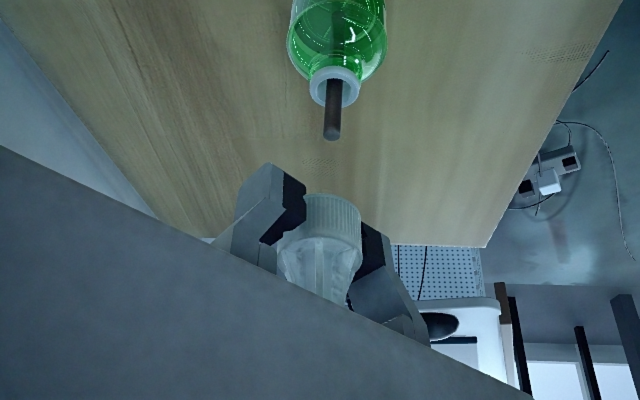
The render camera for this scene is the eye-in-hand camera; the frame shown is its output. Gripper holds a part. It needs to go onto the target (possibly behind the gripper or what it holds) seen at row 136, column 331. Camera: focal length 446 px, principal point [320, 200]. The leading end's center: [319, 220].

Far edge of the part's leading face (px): [318, 245]
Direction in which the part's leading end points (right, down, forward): [-0.01, -0.74, 0.67]
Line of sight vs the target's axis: 50°
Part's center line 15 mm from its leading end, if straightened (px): [316, 260]
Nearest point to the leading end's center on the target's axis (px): [326, 220]
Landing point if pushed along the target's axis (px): [324, 135]

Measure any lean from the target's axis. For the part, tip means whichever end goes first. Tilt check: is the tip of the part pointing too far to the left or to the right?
left

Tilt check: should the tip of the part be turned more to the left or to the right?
right

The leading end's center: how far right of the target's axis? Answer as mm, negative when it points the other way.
-2.6

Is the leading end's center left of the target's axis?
Yes

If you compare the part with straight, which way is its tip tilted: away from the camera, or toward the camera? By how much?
Away from the camera, 11 degrees
